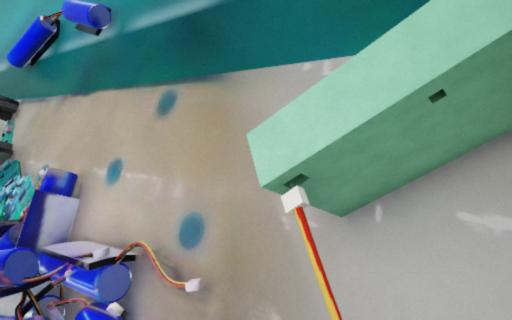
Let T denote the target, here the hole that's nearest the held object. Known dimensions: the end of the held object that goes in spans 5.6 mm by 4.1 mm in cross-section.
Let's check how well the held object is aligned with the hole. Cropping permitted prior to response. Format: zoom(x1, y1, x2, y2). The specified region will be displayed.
zoom(200, 90, 380, 270)
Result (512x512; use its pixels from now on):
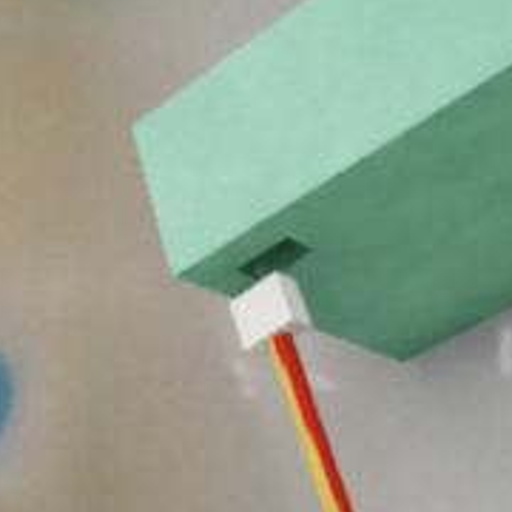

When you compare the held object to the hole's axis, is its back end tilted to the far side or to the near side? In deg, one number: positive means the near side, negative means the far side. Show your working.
If it were straight, the held object would be seen about 64° from end-on
It's seen about 57° from end-on
Its back end leans 64 - 57 = 7° to the near side, so its leading end points to the far side
Answer: 7

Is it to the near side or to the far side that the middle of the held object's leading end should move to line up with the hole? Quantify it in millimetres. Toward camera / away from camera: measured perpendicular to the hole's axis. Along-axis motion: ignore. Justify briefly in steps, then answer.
Leading end at [264, 291], hole at [275, 260]
Gap along the axis ≈ 4.0 mm
Pushed straight in, it lands at [252, 253]
Its miss has a component of 13.1 px to the near side
Scale that way ≈ 4.95 px/mm
Offset = 13.1 / 4.95 = 2.6 mm
Answer: far side, 2.6 mm

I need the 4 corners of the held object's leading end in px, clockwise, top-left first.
[229, 300], [274, 269], [299, 281], [254, 312]

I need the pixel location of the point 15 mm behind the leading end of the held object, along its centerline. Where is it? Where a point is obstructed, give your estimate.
[305, 438]

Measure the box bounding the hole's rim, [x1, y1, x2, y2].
[235, 238, 311, 279]

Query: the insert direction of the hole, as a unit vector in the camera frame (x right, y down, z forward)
[-0.22, -0.82, 0.53]

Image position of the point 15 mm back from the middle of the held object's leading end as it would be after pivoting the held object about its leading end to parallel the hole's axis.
[312, 444]

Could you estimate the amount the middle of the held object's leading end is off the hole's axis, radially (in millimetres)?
3.2 mm
